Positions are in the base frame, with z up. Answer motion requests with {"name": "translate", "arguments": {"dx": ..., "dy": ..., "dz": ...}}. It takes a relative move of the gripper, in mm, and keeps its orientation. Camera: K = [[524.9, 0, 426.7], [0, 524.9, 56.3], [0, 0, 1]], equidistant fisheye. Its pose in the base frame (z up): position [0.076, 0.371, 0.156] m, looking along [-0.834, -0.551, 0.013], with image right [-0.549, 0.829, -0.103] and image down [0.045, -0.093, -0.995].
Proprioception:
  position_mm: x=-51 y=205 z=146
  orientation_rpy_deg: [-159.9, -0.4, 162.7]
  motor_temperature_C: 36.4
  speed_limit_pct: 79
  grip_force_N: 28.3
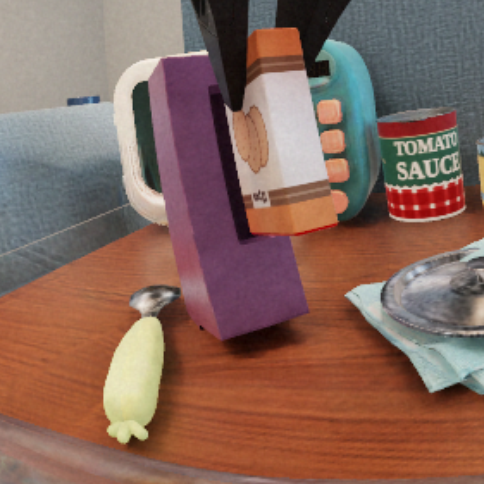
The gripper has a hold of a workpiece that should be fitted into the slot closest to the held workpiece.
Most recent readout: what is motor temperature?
36.4 C

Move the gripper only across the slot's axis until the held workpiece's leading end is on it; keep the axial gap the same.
{"name": "translate", "arguments": {"dx": 0, "dy": 1, "dz": -4}}
